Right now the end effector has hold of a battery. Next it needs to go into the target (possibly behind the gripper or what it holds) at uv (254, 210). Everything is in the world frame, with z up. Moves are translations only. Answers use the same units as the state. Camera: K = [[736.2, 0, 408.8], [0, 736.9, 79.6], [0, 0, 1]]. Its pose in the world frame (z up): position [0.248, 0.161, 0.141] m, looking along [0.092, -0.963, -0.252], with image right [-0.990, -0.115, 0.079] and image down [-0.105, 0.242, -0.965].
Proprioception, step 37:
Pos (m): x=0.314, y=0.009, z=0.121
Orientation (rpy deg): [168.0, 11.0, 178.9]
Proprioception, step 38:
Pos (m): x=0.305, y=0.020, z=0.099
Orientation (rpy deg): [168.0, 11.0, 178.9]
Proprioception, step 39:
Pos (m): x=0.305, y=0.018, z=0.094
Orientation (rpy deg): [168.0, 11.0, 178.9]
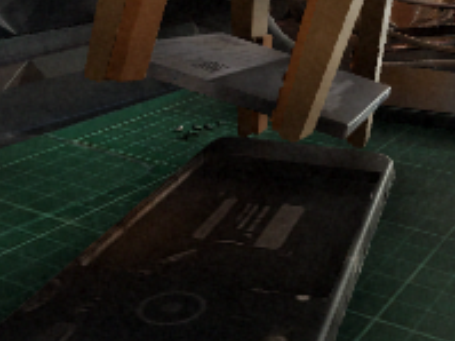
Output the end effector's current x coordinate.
0.305 m
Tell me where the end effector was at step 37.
x=0.314, y=0.009, z=0.121
